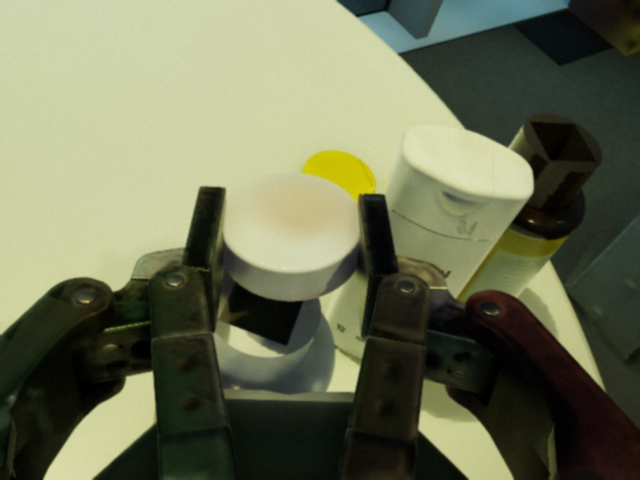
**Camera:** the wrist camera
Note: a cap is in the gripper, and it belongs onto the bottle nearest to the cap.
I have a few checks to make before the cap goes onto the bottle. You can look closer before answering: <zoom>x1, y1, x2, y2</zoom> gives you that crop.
<zoom>150, 120, 400, 370</zoom>
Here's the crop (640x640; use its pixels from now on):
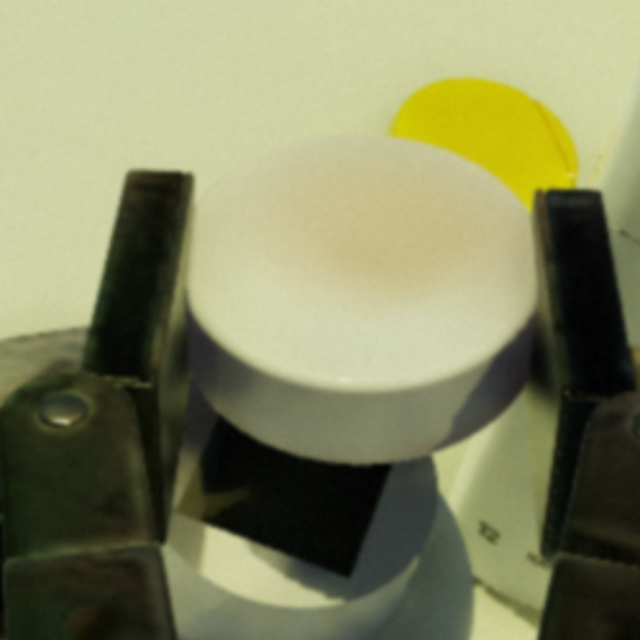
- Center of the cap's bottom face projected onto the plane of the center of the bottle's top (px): (332, 413)
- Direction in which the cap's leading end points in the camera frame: [-0.04, 0.70, 0.71]
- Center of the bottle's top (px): (292, 472)
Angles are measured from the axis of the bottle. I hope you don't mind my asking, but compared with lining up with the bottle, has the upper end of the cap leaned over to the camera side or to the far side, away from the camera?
Far side
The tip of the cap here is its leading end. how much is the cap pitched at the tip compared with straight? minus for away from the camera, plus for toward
+3.5°
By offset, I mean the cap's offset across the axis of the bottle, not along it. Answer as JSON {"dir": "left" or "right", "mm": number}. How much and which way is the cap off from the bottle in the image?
{"dir": "right", "mm": 2.3}
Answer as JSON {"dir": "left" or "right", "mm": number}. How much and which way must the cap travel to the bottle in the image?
{"dir": "left", "mm": 2.3}
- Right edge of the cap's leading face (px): (537, 359)
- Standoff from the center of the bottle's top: 16.9 mm
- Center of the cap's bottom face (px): (361, 328)
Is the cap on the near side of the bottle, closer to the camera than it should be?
No
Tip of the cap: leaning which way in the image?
Right
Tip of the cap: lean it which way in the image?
Left
